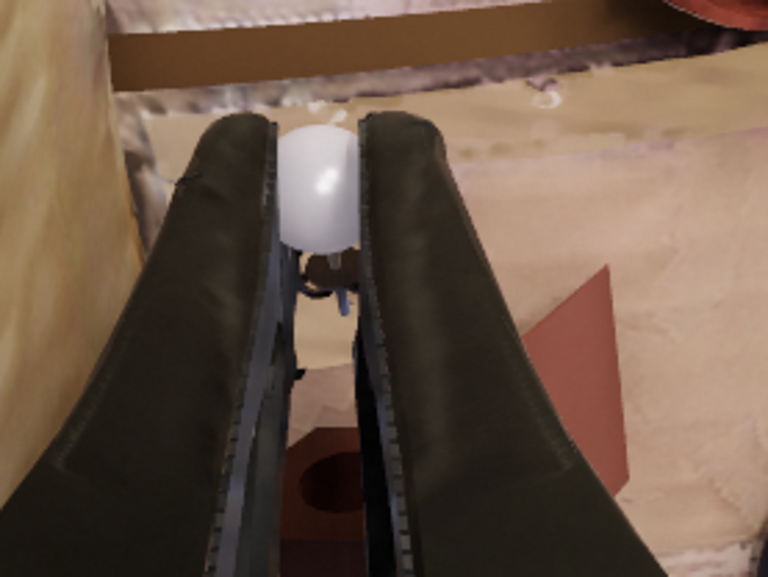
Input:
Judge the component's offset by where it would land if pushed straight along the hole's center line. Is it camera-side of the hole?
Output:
No.

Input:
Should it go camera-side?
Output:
Yes.

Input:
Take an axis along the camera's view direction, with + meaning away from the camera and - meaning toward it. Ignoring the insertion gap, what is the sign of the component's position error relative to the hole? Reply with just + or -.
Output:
+

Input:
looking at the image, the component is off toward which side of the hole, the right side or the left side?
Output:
the right side

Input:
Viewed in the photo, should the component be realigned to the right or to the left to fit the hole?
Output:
Left

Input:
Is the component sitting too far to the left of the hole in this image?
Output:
No

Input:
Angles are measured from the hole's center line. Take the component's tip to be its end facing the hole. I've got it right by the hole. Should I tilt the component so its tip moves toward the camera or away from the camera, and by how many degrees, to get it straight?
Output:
Tip toward the camera, 15°
